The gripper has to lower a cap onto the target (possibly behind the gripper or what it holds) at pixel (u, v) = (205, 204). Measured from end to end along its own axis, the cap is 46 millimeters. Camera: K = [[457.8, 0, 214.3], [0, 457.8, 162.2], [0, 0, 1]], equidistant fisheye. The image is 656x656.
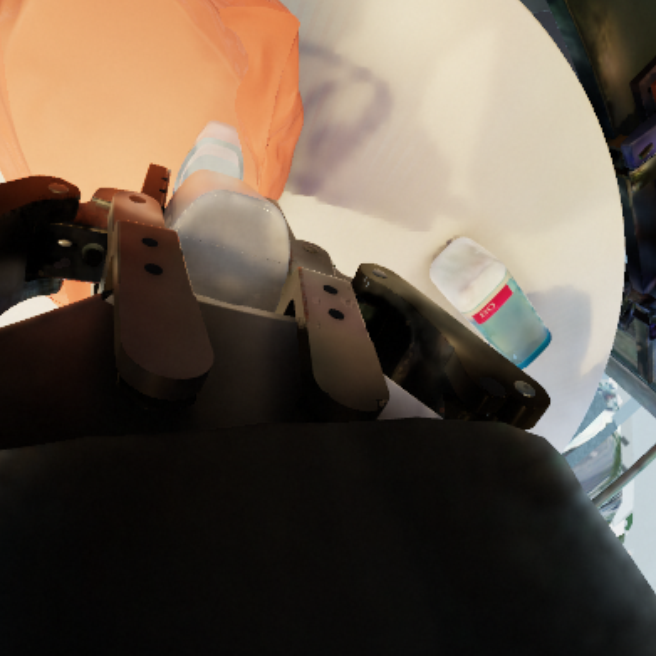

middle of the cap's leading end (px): [202, 242]
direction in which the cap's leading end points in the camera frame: [-0.10, -0.08, 0.99]
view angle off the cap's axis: 15 deg
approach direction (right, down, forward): [0.02, -0.20, 0.98]
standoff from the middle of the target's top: 40.2 mm
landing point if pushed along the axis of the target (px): [207, 205]
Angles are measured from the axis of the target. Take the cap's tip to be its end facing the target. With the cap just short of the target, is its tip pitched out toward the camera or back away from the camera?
Back away from the camera
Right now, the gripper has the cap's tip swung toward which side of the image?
Left
